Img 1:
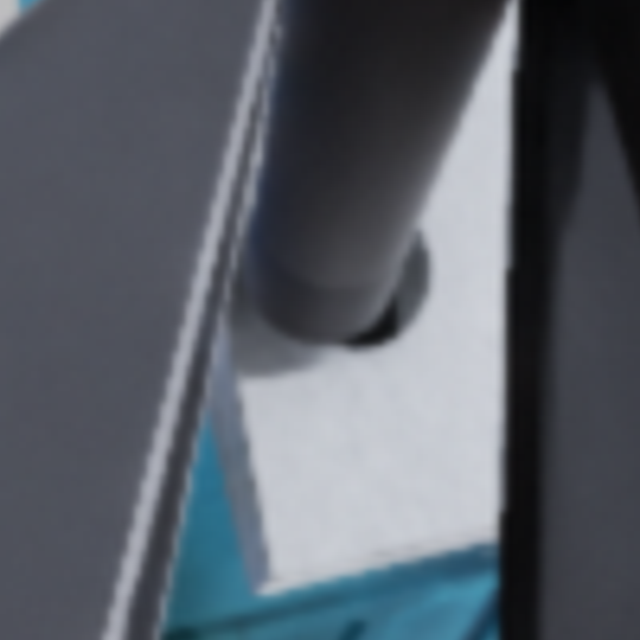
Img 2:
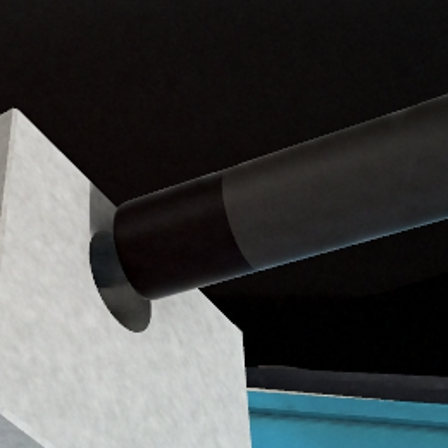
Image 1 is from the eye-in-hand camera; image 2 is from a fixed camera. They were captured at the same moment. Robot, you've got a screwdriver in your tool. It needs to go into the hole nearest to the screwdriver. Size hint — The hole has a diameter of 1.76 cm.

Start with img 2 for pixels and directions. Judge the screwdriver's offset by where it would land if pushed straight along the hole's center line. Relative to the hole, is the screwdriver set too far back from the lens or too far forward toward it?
Too far back from the lens, 3.1 mm.
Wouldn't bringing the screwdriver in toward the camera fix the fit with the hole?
Yes
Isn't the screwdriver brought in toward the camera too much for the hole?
No
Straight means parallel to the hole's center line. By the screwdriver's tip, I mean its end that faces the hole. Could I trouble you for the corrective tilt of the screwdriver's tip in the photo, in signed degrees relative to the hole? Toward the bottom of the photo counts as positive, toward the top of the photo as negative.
+6°
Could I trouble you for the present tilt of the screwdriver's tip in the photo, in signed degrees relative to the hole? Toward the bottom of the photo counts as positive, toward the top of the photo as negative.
-6°
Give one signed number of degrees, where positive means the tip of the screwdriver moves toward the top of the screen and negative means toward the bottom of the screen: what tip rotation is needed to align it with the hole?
-6
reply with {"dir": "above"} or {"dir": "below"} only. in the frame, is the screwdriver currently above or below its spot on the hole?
{"dir": "above"}
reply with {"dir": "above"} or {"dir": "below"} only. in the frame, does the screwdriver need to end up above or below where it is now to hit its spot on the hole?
{"dir": "below"}
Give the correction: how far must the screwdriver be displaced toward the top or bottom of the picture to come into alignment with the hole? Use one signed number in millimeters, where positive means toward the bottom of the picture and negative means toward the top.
+3.3 mm
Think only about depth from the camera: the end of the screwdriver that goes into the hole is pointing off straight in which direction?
Toward the camera
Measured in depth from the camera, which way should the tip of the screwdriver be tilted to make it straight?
Away from the camera
